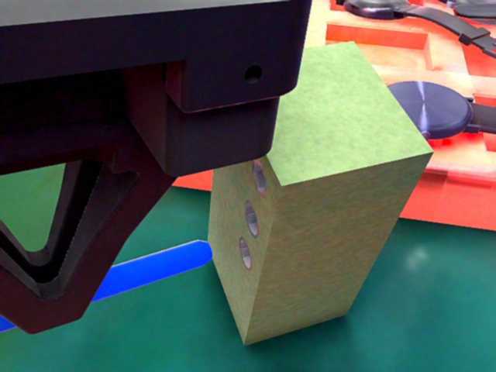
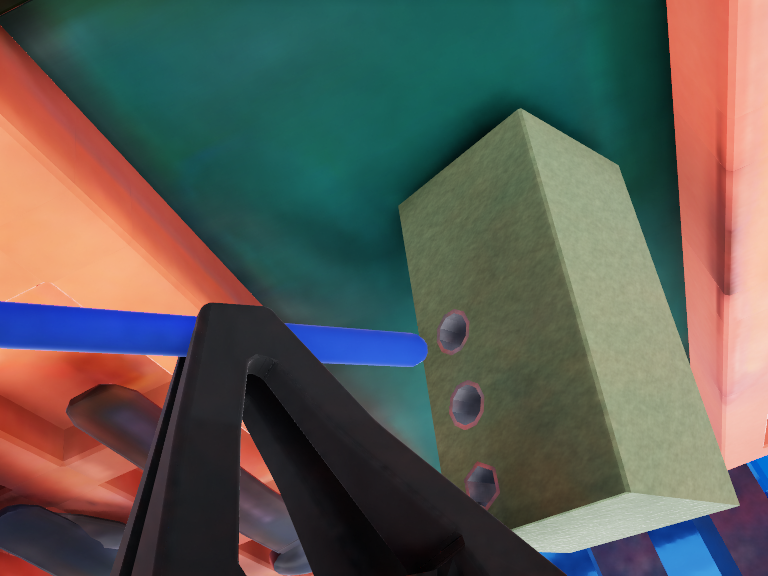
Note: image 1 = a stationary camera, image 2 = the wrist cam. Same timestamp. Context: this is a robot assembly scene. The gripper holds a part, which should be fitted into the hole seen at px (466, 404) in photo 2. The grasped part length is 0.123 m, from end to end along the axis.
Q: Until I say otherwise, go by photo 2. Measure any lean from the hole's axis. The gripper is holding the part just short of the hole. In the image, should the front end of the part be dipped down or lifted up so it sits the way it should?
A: down

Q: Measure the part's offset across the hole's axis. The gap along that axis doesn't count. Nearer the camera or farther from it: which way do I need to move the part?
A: Nearer the camera.

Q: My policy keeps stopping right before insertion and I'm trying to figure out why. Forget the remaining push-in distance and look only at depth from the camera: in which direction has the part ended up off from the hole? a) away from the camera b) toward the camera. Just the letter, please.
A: a

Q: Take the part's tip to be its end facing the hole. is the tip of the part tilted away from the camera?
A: no

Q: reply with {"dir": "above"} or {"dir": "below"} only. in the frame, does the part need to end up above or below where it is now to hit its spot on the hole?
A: {"dir": "below"}

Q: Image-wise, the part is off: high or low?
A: High

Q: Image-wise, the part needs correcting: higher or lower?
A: Lower
